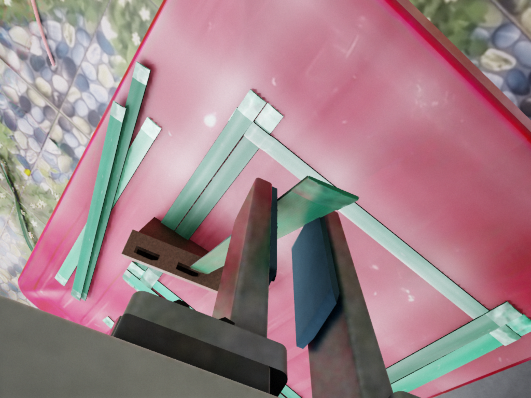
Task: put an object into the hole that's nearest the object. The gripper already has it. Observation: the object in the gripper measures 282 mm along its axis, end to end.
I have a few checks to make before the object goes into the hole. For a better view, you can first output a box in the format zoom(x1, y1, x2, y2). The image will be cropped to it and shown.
zoom(140, 210, 240, 310)
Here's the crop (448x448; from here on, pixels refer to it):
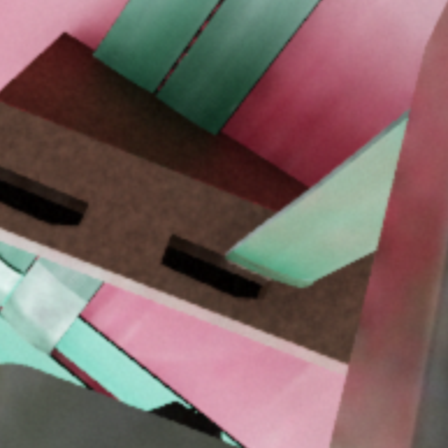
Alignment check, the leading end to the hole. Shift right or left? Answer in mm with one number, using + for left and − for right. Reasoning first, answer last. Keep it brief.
Leading end at [264, 272], hole at [216, 271]
Gap along the axis ≈ 6.6 mm
Pushed straight in, it lands at [261, 274]
Its miss has a component of 44.9 px right
Scale that way ≈ 5.37 px/mm
Offset = 44.9 / 5.37 = 8.4 mm
Answer: 8.4
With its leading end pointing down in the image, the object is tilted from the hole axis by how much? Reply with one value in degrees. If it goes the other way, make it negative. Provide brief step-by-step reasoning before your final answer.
Leading end at [264, 272]
50 mm back along its center line: [303, 247]
If it were straight, that would be at [288, 252]
The difference has a component of 5.3 px up in the image
At about 6.19 px/mm, that's 5.3 / 6.19 = 0.9 mm
Its rear end leans asin(0.9 / 50) = 1° that way, so its leading end points down in the image
Answer: 1
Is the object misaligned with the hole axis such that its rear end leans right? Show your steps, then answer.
Leading end at [264, 272]
50 mm back along its center line: [303, 247]
If it were straight, that would be at [288, 252]
The difference has a component of 15.2 px right
At about 6.16 px/mm, that's 15.2 / 6.16 = 2.5 mm
Its rear end leans asin(2.5 / 50) = 3° that way, so its leading end points left
Answer: Yes
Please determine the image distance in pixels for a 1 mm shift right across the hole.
5.4
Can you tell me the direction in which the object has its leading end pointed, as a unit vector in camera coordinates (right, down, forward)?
[-0.26, 0.22, 0.94]
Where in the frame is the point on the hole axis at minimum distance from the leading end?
[218, 268]
